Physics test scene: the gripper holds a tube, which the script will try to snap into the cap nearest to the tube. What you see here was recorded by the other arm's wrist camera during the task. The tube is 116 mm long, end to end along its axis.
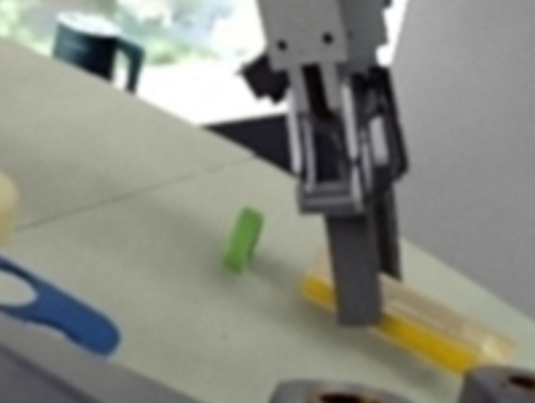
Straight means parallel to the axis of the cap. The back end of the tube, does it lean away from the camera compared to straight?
No
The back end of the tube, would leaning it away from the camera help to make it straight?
Yes
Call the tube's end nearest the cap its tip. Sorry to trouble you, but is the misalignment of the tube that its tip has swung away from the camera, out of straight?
Yes
